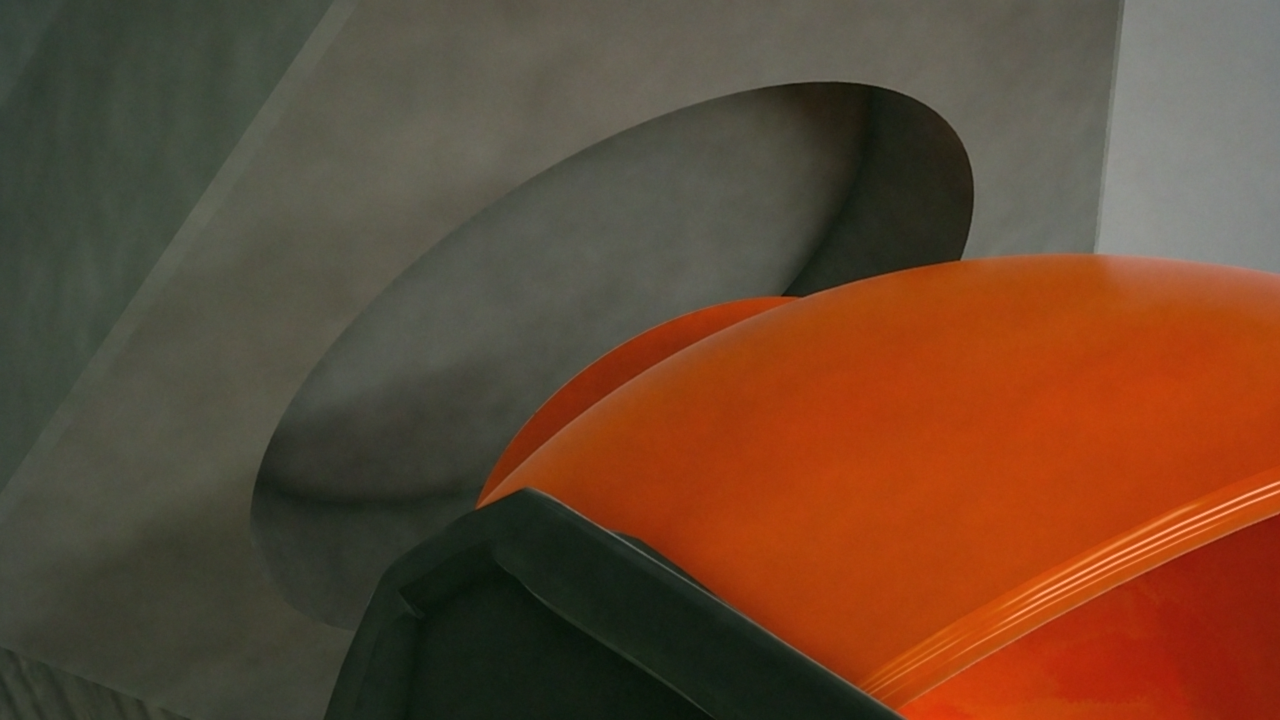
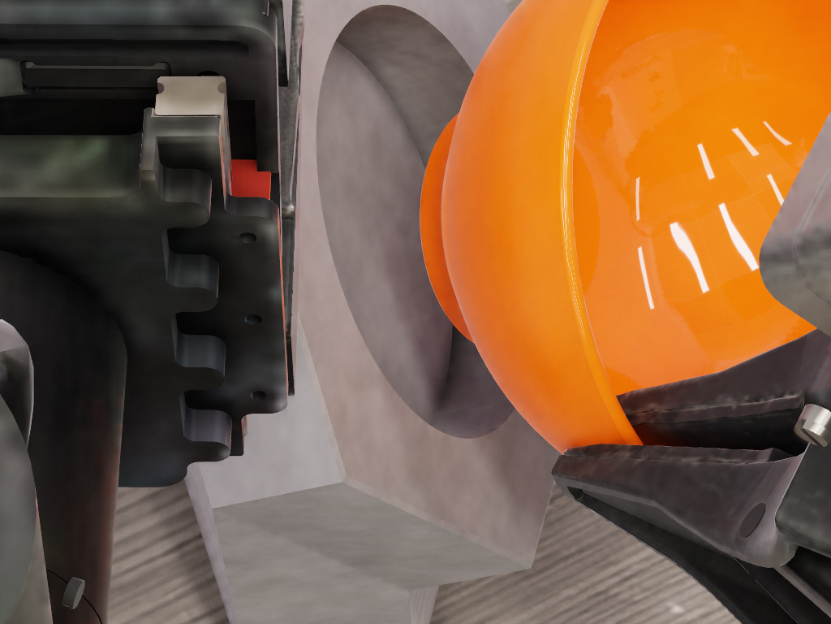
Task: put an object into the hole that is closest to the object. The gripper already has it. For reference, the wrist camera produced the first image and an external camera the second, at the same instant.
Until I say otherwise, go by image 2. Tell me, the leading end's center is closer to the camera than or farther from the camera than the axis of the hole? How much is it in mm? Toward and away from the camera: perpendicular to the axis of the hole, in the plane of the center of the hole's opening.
closer, 4.6 mm

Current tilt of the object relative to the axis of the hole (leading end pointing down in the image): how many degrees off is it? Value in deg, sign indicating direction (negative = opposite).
-8

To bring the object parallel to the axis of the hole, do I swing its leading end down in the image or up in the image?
down

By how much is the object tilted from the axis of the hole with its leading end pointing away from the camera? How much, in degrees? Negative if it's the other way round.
11

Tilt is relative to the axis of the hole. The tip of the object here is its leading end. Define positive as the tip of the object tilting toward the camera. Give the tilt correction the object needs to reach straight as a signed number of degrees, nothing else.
11

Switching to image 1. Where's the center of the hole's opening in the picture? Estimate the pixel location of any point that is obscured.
(639, 398)

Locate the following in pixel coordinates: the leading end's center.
(693, 487)

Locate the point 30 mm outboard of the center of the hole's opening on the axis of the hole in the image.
(786, 626)

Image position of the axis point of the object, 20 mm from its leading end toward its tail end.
(790, 637)

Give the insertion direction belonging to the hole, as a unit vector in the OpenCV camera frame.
[-0.48, -0.73, 0.48]

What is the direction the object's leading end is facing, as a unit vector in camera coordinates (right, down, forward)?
[-0.41, -0.62, 0.67]

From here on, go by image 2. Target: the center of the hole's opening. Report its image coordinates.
(433, 220)

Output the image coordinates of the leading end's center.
(494, 226)

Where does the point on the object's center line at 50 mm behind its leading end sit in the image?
(714, 211)

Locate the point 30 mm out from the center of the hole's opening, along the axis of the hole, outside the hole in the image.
(569, 187)

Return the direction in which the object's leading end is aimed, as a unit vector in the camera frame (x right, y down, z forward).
[-0.79, 0.04, 0.61]

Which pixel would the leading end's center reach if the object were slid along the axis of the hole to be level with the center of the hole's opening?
(427, 242)

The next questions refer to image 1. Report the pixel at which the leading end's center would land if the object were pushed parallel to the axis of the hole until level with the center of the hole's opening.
(622, 377)
